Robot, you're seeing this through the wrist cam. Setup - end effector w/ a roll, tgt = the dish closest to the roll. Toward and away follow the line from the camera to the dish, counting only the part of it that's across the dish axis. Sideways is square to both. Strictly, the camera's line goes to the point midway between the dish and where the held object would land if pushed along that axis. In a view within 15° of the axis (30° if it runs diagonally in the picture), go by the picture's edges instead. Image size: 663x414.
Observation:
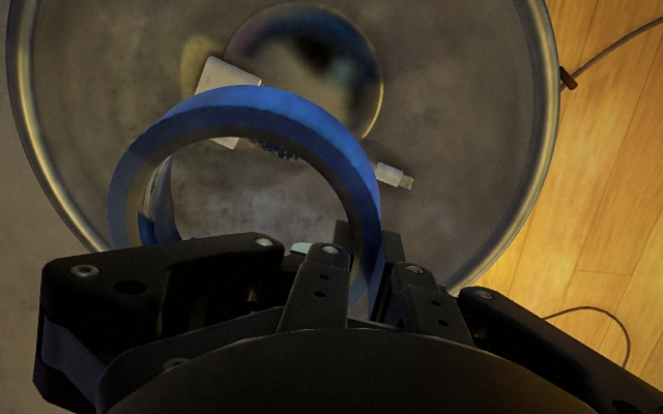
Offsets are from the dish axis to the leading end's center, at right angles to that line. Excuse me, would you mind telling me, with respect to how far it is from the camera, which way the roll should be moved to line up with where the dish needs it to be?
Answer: Nearer the camera
